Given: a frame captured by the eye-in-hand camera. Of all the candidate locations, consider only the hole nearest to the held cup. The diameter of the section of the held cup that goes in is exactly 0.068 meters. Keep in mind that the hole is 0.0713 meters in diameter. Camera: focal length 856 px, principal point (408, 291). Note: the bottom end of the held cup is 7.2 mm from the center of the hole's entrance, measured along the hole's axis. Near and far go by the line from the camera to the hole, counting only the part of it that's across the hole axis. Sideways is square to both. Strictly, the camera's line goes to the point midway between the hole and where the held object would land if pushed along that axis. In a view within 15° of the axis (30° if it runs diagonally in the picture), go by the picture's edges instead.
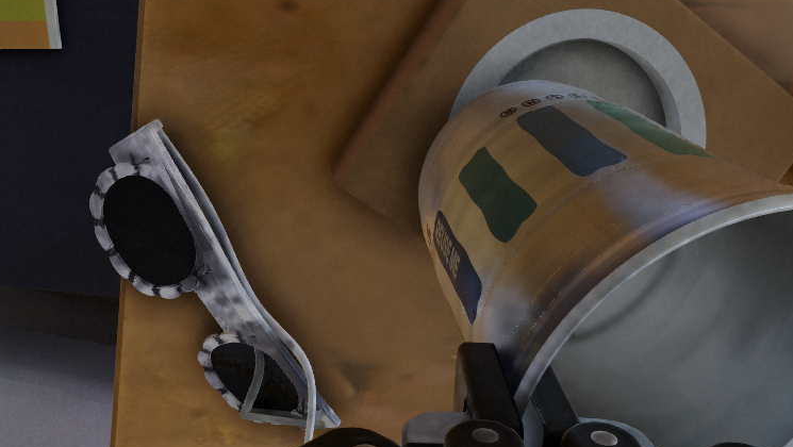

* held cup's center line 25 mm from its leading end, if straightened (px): (546, 201)
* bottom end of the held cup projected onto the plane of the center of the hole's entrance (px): (512, 178)

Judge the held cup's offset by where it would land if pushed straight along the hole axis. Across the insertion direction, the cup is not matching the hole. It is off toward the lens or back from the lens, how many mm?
Toward the lens, 15 mm.

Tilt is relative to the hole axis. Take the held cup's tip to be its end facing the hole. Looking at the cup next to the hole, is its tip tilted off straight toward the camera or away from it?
Its tip is tilted off toward the camera.

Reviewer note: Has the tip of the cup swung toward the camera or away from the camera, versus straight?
The tip has swung 8° toward the camera.
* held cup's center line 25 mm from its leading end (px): (549, 216)
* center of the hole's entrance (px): (577, 154)
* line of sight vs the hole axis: 24°
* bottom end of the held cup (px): (519, 183)
